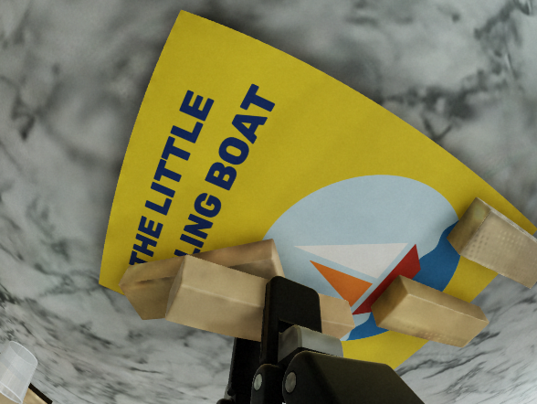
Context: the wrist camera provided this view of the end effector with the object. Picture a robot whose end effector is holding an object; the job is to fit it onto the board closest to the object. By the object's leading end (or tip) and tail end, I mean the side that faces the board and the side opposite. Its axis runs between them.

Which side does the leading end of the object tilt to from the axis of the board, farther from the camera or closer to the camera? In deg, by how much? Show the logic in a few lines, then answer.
If it were straight, the object would be seen about 45° from end-on
It's seen about 54° from end-on
Its tail end leans 54 - 45 = 9° farther from the camera, so its leading end points closer to the camera
=> Closer, 9 deg
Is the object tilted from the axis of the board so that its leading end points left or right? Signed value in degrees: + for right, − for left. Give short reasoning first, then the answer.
Leading end at (262, 297)
10 mm back along its center line: (264, 317)
If it were straight, that would be at (261, 315)
The difference has a component of 1.8 px right
At about 2.48 px/mm, that's 1.8 / 2.48 = 0.7 mm
Its tail end leans asin(0.7 / 10) = 4° that way, so its leading end points left
=> -4
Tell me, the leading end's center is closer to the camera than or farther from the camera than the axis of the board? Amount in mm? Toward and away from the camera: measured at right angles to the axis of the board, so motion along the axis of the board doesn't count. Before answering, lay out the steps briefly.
Leading end at (262, 297), board at (318, 274)
Gap along the axis ≈ 15.6 mm
Pushed straight on, it lands at (264, 274)
Its miss has a component of 2.3 px closer to the camera
Scale that way ≈ 1.64 px/mm
Offset = 2.3 / 1.64 = 1.4 mm
=> Closer, 1.4 mm
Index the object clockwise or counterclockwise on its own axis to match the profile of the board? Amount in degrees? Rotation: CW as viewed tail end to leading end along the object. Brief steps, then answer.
Across its leading end, its midline runs from (177, 273) to (332, 314)
Matched to the board, that would run from (176, 275) to (334, 312)
So it's rolled about 3° clockwise
=> Counterclockwise, 3 deg
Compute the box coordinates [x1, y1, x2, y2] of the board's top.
[100, 63, 502, 371]
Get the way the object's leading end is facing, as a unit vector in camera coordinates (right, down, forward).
[-0.11, -0.63, 0.77]
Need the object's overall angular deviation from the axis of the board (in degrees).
11 deg
